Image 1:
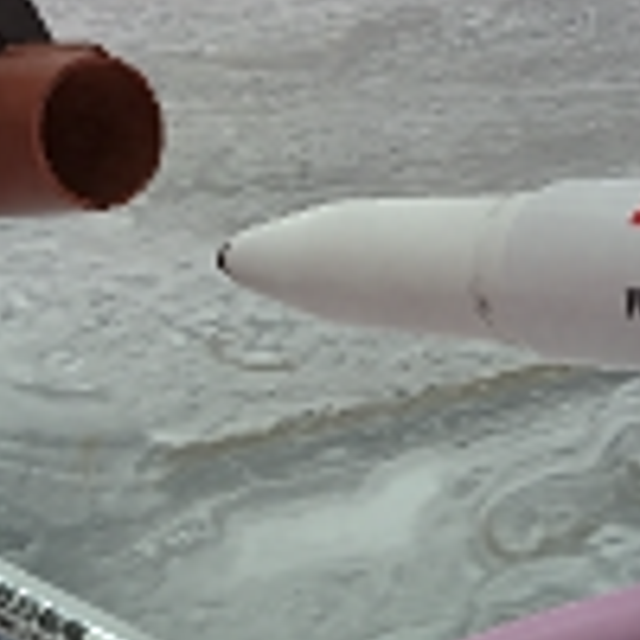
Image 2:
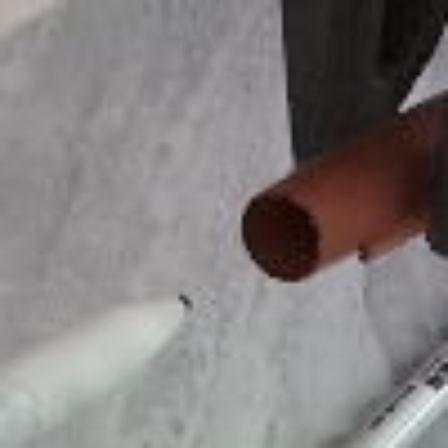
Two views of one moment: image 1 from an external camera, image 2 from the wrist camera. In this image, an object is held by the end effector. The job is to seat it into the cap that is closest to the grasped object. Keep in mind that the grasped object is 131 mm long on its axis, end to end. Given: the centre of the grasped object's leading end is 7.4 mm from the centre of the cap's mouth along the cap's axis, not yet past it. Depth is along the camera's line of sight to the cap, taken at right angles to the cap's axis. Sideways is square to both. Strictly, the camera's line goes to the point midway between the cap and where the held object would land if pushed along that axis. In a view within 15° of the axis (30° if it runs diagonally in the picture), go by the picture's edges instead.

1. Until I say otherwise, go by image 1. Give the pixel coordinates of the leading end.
[223, 258]
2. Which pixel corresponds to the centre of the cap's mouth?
[101, 132]
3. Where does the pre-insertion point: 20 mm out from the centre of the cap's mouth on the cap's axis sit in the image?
[279, 123]
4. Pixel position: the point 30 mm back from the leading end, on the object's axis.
[547, 270]
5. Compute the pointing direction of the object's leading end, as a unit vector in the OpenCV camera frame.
[-0.57, 0.05, 0.82]
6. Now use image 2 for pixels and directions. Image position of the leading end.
[187, 301]
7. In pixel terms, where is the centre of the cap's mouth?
[280, 237]
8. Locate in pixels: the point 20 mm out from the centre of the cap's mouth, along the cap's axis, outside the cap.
[166, 303]
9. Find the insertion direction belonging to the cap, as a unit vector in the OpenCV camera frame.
[0.66, -0.38, 0.64]
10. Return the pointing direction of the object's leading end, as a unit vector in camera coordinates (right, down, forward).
[0.66, -0.39, 0.64]
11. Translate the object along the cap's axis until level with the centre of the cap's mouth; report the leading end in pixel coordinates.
[227, 277]
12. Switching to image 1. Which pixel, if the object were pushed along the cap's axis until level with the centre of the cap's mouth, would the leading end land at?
[160, 256]
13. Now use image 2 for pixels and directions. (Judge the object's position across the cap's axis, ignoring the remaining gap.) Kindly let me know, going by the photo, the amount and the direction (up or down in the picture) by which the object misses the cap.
Down, 1 mm
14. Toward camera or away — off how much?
10 mm away from the camera.
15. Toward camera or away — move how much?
10 mm toward the camera.
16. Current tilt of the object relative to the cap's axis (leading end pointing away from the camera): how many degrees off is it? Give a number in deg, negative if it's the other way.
0
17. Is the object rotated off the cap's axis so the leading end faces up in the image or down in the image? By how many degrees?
0°
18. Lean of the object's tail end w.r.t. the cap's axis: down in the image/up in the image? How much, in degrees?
0°
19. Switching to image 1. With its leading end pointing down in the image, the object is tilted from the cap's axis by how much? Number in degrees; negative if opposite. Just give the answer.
0
